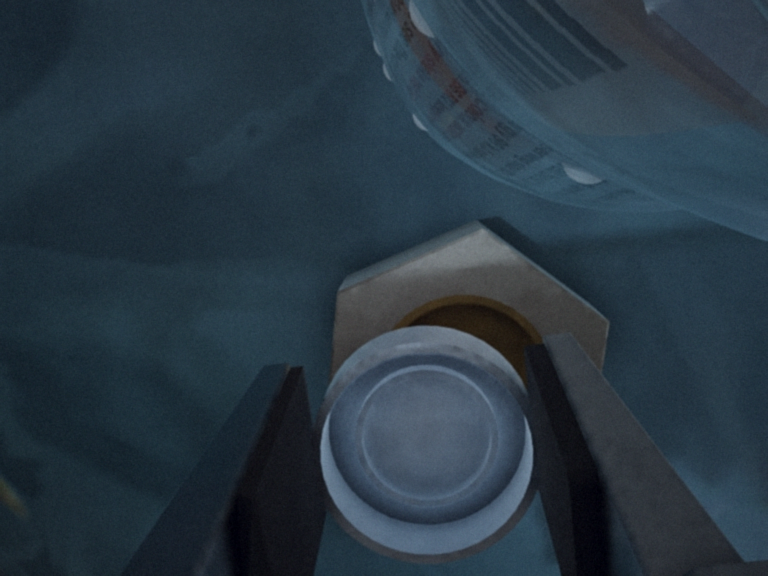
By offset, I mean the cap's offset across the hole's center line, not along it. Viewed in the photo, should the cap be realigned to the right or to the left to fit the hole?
Right
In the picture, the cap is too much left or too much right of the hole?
Too much left
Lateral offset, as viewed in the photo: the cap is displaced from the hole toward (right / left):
Left
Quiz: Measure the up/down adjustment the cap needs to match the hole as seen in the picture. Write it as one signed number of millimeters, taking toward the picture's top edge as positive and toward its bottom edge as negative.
-8 mm
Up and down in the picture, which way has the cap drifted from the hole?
Up
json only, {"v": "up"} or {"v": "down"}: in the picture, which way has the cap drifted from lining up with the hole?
{"v": "up"}
